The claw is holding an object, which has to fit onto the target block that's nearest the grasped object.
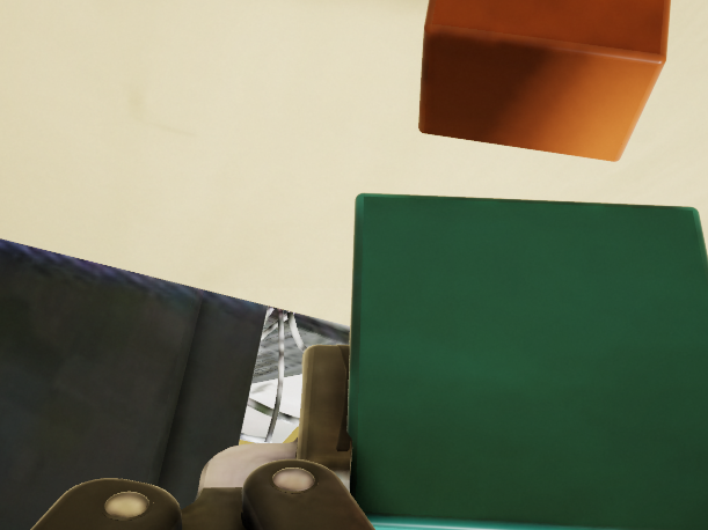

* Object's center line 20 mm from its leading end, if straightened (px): (488, 400)
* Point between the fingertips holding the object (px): (503, 399)
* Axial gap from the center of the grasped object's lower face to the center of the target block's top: 34.5 mm
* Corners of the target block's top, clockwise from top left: (422, 28), (671, 62), (619, 165), (414, 135)
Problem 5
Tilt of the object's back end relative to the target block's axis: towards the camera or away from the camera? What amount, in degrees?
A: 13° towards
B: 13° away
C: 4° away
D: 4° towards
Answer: A
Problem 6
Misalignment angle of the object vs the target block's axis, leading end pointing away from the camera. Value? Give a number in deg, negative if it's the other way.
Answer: 13
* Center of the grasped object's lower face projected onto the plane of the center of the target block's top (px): (528, 101)
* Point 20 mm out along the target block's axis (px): (515, 204)
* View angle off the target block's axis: 61°
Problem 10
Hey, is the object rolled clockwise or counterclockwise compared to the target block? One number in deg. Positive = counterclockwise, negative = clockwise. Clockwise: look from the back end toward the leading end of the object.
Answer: -1
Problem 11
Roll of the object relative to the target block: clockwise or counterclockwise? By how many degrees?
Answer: 1° clockwise
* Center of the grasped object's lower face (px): (504, 282)
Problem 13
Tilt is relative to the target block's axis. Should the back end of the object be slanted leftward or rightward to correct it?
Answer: It should be slanted leftward.
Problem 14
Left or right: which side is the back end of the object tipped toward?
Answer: Right
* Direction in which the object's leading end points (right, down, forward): [0.07, -0.81, 0.59]
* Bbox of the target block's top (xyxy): [414, 28, 671, 165]
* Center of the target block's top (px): (528, 102)
